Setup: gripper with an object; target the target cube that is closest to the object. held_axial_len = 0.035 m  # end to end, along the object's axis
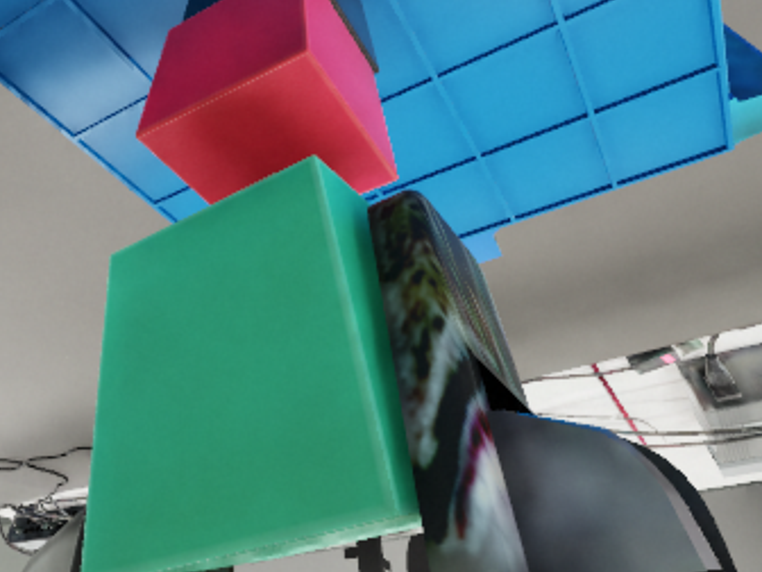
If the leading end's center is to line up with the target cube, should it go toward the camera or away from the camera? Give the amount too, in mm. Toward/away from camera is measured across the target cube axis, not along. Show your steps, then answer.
Leading end at (273, 247), target cube at (271, 159)
Gap along the axis ≈ 16.9 mm
Pushed straight on, it lands at (274, 167)
Its miss has a component of 8.0 px away from the camera
Scale that way ≈ 3.81 px/mm
Offset = 8.0 / 3.81 = 2.1 mm
So: Toward, 2.1 mm

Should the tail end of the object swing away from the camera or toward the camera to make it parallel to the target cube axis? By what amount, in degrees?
Toward, 8°

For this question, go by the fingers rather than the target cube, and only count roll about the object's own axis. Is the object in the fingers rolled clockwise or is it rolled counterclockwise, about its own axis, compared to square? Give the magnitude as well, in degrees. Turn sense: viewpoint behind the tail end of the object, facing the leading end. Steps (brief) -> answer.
Across its leading end, its midline runs from (187, 285) to (372, 204)
Square in the fingers, that would run from (189, 286) to (371, 203)
So it's rolled about 1° clockwise
So: Clockwise, 1°

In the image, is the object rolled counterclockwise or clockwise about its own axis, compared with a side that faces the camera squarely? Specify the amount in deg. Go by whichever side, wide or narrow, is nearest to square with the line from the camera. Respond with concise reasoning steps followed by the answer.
Across its leading end, its midline runs from (187, 285) to (372, 204)
Square to the camera, that would run from (162, 265) to (382, 229)
So it's rolled about 30° counterclockwise
So: Counterclockwise, 30°

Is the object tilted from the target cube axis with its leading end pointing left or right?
Left

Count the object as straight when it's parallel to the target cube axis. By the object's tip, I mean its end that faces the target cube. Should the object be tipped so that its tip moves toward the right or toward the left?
Its tip should move toward the right.

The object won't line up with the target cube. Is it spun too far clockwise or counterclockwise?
It's spun 2° too far counterclockwise.

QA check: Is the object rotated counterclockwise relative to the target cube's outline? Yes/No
Yes
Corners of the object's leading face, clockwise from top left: (108, 253), (314, 151), (415, 242), (247, 310)
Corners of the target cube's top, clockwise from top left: (131, 136), (308, 47), (401, 180), (245, 240)
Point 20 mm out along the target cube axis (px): (270, 257)
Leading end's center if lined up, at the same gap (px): (270, 239)
